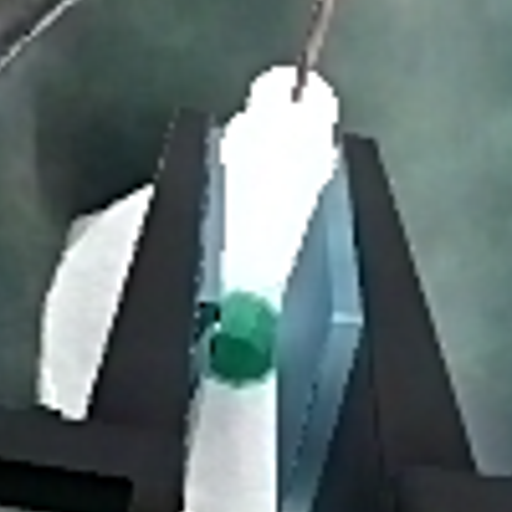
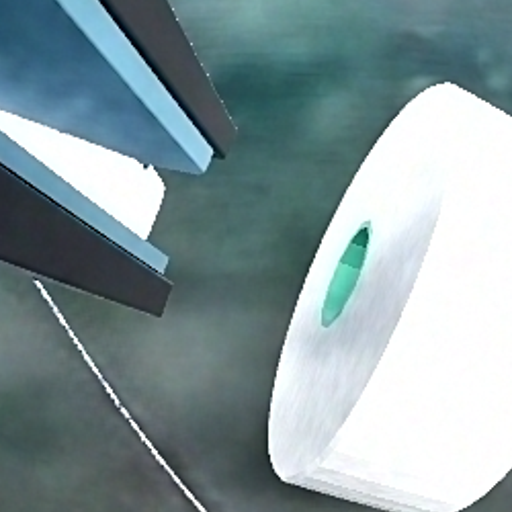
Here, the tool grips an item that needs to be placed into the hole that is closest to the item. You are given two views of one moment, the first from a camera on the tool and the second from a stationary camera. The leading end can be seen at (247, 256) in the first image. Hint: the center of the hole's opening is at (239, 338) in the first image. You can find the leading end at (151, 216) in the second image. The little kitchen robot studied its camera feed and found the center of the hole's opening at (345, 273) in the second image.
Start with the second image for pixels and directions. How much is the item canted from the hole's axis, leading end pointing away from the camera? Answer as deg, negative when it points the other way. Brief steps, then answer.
Leading end at (151, 216)
10 mm back along its center line: (82, 190)
If it were straight, that would be at (82, 189)
The difference has a component of 0.2 px further from the camera
At about 1.73 px/mm, that's 0.2 / 1.73 = 0.1 mm
Its tail end leans asin(0.1 / 10) = 1° that way, so its leading end points nearer to the camera
Final answer: -1

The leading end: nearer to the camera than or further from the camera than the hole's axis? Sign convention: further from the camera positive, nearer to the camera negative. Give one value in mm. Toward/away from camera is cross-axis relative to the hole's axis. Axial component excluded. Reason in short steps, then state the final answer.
The second image: leading end at (151, 216), hole at (345, 273)
The first image: leading end at (247, 256), hole at (239, 338)
Let g be the gap along the axis, d the offset away from the second image's camera, and s the offset downward in the second image
s ≈ 2.6 mm
In the second image it looks 25.8 mm out along the axis: 0.98 g + 0.22 d = 25.8
In the first image it looks 10.3 mm out along the axis: 0.44 g + 0.9 d + 0.02 s = 10.3
Solving: g = 26.7 mm, d = -1.7 mm
Final answer: -1.7

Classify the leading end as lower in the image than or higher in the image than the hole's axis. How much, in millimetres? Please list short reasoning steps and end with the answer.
Leading end at (151, 216), hole at (345, 273)
Gap along the axis ≈ 26.9 mm
Pushed straight in, it lands at (340, 292)
Its miss has a component of 19.5 px toward the bottom of the picture
Scale that way ≈ 7.41 px/mm
Offset = 19.5 / 7.41 = 2.6 mm
Final answer: Lower, 2.6 mm
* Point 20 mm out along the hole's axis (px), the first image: (261, 276)
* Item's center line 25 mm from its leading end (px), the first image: (279, 150)
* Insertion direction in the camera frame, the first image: [-0.11, 0.54, 0.84]
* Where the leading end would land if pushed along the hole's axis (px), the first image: (218, 342)

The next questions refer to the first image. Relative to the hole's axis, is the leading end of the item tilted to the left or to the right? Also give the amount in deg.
Right, 1 degree
